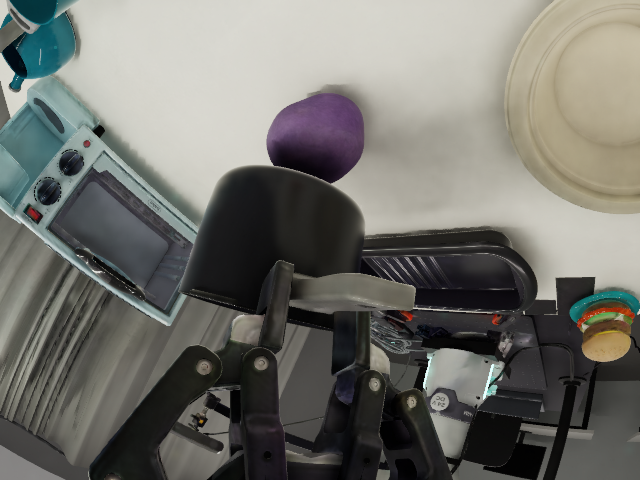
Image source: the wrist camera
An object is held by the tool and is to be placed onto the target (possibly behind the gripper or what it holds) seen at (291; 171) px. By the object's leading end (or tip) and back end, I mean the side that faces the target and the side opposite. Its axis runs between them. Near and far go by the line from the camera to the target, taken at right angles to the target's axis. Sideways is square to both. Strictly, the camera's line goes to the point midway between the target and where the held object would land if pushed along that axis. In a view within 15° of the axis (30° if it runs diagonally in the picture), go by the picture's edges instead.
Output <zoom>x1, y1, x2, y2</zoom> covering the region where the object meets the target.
<zoom>200, 110, 400, 310</zoom>
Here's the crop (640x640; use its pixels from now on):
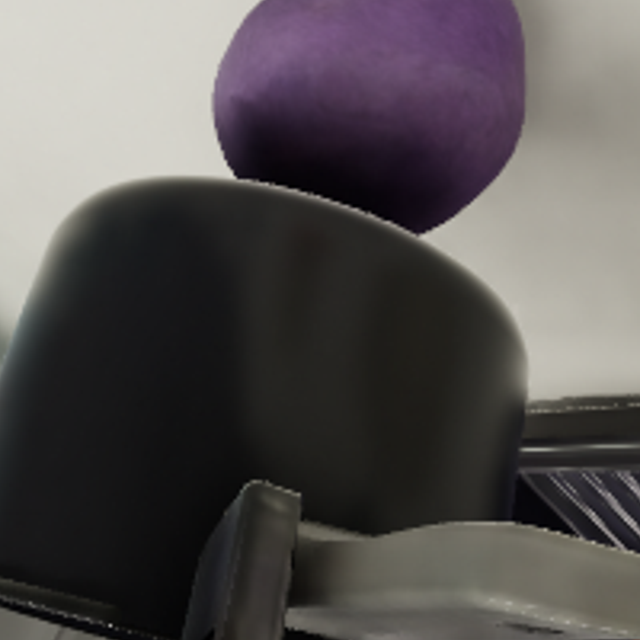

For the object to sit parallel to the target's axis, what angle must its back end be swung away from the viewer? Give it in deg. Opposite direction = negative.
-10

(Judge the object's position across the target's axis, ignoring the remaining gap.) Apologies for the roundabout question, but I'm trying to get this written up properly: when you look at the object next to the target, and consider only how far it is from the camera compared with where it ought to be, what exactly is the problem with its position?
It's too far from the camera

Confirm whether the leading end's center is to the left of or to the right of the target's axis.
right

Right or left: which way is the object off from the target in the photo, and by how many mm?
Right, 9.6 mm

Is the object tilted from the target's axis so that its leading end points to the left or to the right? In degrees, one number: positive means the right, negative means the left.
-13

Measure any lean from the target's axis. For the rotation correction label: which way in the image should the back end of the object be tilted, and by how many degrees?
Left, 13°
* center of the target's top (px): (293, 195)
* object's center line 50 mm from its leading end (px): (233, 497)
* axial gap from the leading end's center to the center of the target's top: 14.1 mm
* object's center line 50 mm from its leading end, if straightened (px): (189, 468)
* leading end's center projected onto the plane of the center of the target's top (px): (323, 229)
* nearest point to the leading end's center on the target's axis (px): (264, 242)
